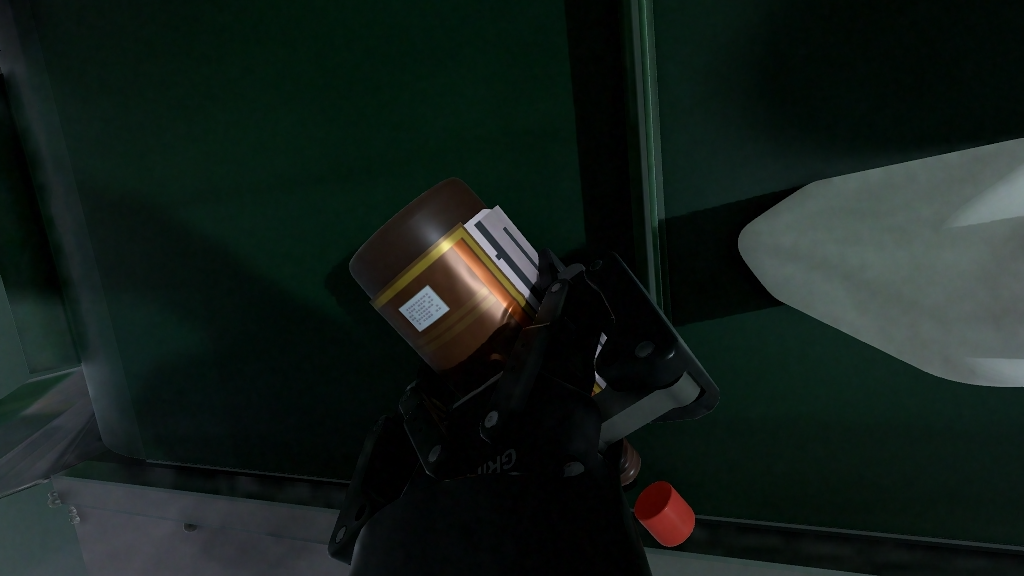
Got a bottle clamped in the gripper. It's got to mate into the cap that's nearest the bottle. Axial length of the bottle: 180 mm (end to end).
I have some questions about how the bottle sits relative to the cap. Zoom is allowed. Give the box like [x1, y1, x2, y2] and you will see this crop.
[590, 430, 720, 560]
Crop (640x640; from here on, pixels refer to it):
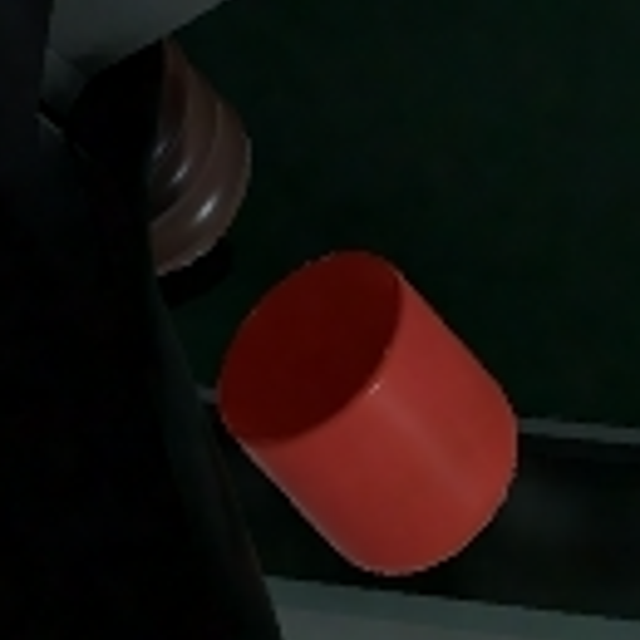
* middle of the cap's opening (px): x=307, y=343
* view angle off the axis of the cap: 59.8°
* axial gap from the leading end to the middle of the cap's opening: 28.3 mm
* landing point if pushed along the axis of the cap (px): x=336, y=380

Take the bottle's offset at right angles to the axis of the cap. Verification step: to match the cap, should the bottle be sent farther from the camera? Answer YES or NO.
YES

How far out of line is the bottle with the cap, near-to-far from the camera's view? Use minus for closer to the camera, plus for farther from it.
-8.8 mm

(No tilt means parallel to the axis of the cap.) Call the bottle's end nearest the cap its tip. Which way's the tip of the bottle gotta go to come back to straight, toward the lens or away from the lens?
Toward
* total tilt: 14.3°
